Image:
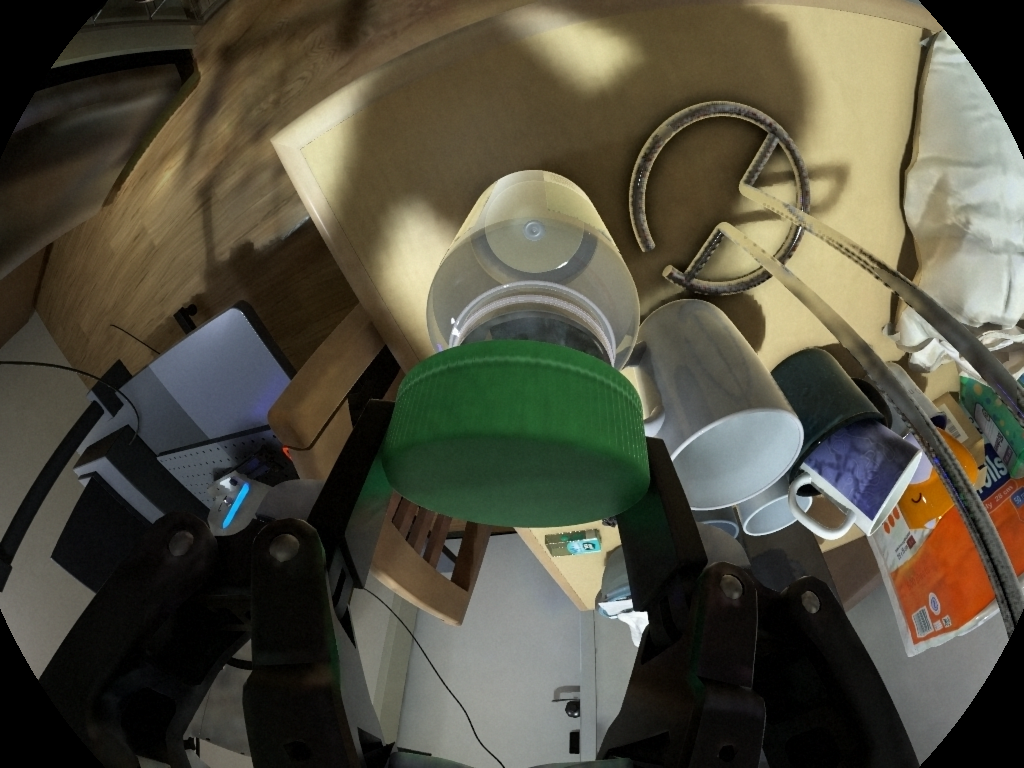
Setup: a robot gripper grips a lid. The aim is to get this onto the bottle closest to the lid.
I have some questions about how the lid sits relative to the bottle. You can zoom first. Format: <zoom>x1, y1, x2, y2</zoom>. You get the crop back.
<zoom>400, 190, 780, 570</zoom>
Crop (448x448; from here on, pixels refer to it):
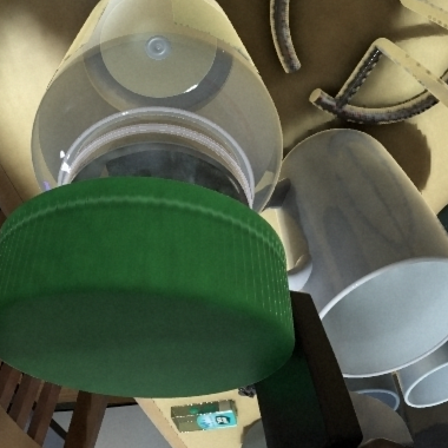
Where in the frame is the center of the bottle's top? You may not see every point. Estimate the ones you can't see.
(155, 226)
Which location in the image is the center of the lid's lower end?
(140, 272)
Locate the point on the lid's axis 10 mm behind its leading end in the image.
(136, 317)
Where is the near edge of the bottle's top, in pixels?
(159, 140)
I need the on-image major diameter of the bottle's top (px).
190
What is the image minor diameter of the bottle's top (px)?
148
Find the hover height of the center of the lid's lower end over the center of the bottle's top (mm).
23.3
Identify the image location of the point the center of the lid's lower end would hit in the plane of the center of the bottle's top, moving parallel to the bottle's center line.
(143, 203)
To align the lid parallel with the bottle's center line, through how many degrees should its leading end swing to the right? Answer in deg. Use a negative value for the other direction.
-1
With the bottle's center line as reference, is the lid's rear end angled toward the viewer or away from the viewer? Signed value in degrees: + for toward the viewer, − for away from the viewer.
-14
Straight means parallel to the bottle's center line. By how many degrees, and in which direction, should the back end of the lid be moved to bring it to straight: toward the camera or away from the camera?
14°, toward the camera
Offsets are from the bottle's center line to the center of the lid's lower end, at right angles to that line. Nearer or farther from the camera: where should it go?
farther
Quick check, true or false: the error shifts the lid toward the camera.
True
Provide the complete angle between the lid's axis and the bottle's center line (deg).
14
